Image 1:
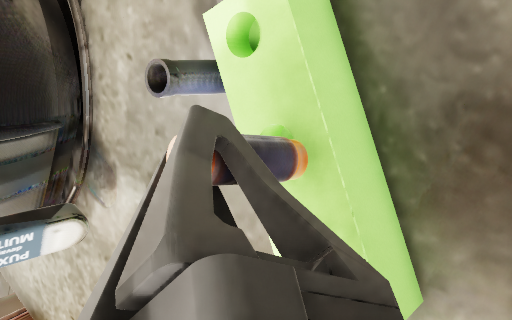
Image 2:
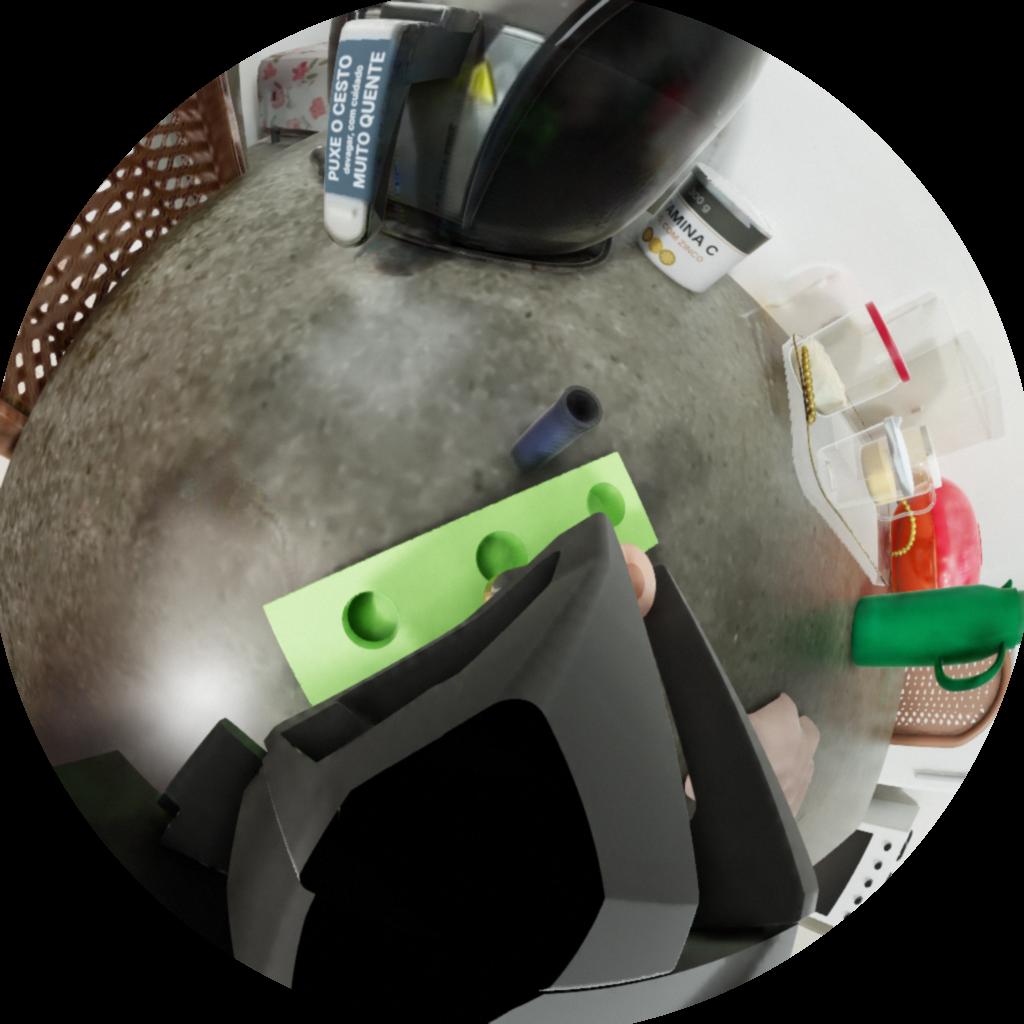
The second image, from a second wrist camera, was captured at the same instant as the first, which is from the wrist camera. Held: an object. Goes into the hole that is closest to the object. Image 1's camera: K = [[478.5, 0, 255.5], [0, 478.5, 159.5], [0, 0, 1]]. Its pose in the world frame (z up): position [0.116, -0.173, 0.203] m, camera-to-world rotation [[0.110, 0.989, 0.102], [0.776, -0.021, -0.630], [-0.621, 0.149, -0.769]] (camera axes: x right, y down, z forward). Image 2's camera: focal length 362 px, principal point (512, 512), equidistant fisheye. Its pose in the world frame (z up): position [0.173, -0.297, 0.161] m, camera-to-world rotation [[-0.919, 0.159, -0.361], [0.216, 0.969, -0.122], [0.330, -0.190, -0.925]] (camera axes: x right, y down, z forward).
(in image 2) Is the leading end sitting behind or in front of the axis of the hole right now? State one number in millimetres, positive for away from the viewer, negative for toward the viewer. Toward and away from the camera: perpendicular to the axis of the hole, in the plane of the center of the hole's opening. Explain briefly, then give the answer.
Image 2: leading end at (505, 597), hole at (502, 557)
Image 1: leading end at (292, 159), hole at (276, 146)
Let g be the gap along the axis, d the offset away from image 2's camera, and s the offset downward in image 2
s ≈ 14.0 mm
In image 2 it looks -2.1 mm out along the axis: 0.31 g + 0.94 d - 0.16 s = -2.1
In image 1 it looks -5.2 mm out along the axis: 0.6 g - 0.23 d - 0.77 s = -5.2
Solving: g = 8.3 mm, d = -2.6 mm
=> -2.6

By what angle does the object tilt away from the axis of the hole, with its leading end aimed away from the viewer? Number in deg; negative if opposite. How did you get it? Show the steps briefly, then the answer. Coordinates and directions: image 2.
Leading end at (505, 597)
10 mm back along its center line: (519, 596)
If it were straight, that would be at (515, 598)
The difference has a component of 4.4 px away from the viewer
At about 3.04 px/mm, that's 4.4 / 3.04 = 1.4 mm
Its back end leans asin(1.4 / 10) = 8° that way, so its leading end points toward the viewer
=> -8

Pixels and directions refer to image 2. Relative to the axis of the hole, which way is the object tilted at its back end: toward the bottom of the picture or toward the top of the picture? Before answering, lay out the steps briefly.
Leading end at (505, 597)
10 mm back along its center line: (519, 596)
If it were straight, that would be at (515, 598)
The difference has a component of 2.1 px toward the top of the picture
At about 3.2 px/mm, that's 2.1 / 3.2 = 0.7 mm
Its back end leans asin(0.7 / 10) = 4° that way, so its leading end points toward the bottom of the picture
=> up
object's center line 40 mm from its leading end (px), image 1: (221, 159)
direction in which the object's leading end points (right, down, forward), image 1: [0.66, 0.00, 0.75]
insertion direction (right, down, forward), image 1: [0.62, -0.15, 0.77]
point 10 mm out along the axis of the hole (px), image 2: (511, 555)
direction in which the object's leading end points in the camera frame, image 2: [-0.46, 0.25, 0.85]
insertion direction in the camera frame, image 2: [-0.33, 0.19, 0.92]
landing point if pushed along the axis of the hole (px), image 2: (498, 597)
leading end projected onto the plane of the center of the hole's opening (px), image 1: (303, 156)

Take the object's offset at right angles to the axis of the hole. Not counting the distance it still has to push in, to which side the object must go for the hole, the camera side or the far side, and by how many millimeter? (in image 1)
To the far side, 12.5 mm.
